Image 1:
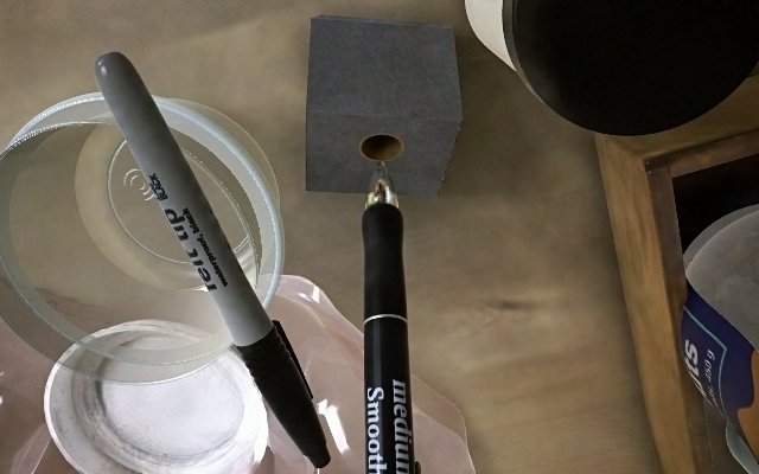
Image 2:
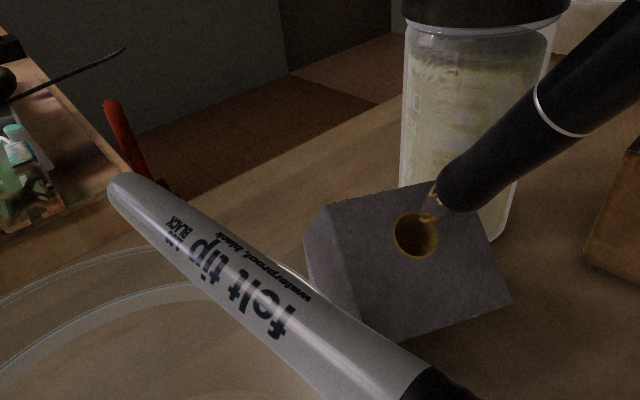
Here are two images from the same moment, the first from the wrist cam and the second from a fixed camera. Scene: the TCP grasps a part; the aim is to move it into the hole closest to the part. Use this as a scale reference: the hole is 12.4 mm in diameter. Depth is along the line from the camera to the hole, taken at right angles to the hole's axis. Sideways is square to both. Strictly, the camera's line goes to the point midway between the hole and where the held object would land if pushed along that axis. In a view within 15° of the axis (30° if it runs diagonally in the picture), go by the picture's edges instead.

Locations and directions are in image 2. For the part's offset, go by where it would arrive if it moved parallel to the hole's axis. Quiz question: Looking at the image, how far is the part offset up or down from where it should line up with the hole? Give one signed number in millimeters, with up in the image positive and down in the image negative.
+2.8 mm
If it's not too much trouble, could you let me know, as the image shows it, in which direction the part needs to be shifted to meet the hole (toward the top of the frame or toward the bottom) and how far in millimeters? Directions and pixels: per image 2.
Toward the bottom of the frame, 2.8 mm
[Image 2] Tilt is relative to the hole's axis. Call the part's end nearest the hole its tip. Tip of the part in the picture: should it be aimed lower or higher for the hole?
higher
